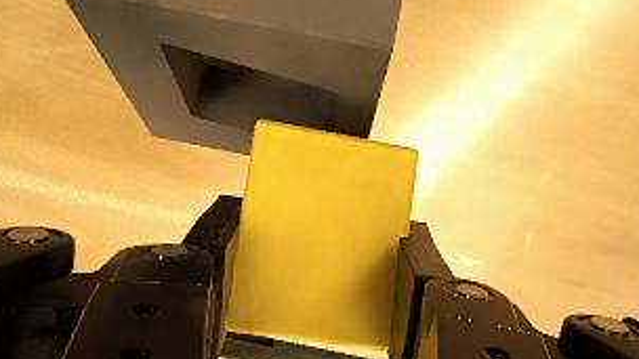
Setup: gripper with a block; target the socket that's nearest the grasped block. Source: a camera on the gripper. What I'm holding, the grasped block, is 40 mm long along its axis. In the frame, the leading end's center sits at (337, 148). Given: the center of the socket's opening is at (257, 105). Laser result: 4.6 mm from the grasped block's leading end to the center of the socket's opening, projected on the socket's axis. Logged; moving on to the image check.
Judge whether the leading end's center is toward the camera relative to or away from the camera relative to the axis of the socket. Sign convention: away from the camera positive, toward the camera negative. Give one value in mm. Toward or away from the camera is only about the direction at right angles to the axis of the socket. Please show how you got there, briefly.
Leading end at (337, 148), socket at (257, 105)
Gap along the axis ≈ 4.6 mm
Pushed straight in, it lands at (341, 129)
Its miss has a component of 4.8 px away from the camera
Scale that way ≈ 1.73 px/mm
Offset = 4.8 / 1.73 = 2.8 mm
Final answer: 2.8

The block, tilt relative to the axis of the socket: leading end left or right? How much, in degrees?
left, 4°

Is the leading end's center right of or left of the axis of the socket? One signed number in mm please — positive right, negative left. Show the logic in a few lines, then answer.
Leading end at (337, 148), socket at (257, 105)
Gap along the axis ≈ 4.6 mm
Pushed straight in, it lands at (341, 129)
Its miss has a component of 87.4 px right
Scale that way ≈ 4.6 px/mm
Offset = 87.4 / 4.6 = 19.0 mm
Final answer: 19.0

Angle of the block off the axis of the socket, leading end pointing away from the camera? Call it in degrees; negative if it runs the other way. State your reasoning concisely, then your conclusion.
If it were straight, the block would be seen about 70° from end-on
It's seen about 79° from end-on
Its tail end leans 79 - 70 = 9° away from the camera, so its leading end points toward the camera
Final answer: -9
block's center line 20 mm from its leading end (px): (324, 239)
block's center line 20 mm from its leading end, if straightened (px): (319, 237)
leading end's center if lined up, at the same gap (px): (252, 124)
